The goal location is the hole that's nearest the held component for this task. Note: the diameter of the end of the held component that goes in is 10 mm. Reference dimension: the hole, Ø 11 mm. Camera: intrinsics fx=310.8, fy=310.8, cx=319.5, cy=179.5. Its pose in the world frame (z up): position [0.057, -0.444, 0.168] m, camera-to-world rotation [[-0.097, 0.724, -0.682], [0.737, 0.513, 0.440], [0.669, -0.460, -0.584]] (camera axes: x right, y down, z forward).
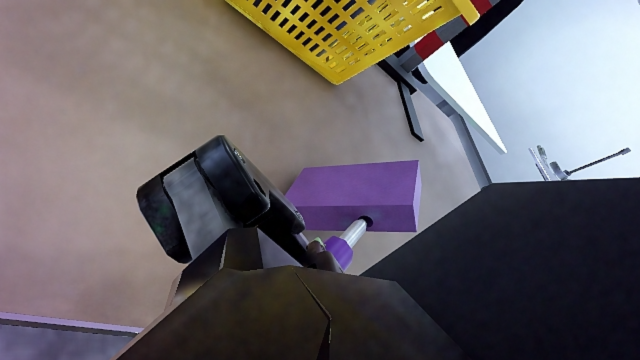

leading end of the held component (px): (362, 223)
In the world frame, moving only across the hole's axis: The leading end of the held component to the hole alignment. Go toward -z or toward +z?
-z
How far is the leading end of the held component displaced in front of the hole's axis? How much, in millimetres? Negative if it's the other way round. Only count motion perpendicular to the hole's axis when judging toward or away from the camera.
3
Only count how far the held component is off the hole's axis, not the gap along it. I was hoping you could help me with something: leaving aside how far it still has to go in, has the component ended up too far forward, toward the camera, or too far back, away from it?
forward
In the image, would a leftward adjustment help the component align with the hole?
No
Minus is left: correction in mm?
2 mm
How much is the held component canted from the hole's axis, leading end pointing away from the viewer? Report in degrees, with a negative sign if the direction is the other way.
8
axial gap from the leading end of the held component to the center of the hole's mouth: 6 mm
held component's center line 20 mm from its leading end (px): (350, 237)
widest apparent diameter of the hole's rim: 16 px
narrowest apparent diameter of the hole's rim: 11 px
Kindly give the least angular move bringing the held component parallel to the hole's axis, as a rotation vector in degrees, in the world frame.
[-1, -2, 16]
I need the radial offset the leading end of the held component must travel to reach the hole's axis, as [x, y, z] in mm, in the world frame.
[1.0, 3.1, -1.7]
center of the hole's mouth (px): (365, 221)
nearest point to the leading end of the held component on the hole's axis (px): (363, 227)
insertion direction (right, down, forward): [0.31, -0.54, 0.78]
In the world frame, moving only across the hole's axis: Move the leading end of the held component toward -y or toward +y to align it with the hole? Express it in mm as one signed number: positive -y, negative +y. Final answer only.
-3
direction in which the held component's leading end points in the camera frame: [0.51, -0.34, 0.79]
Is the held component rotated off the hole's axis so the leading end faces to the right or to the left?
right
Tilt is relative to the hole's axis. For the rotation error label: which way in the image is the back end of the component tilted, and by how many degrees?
Left, 14°
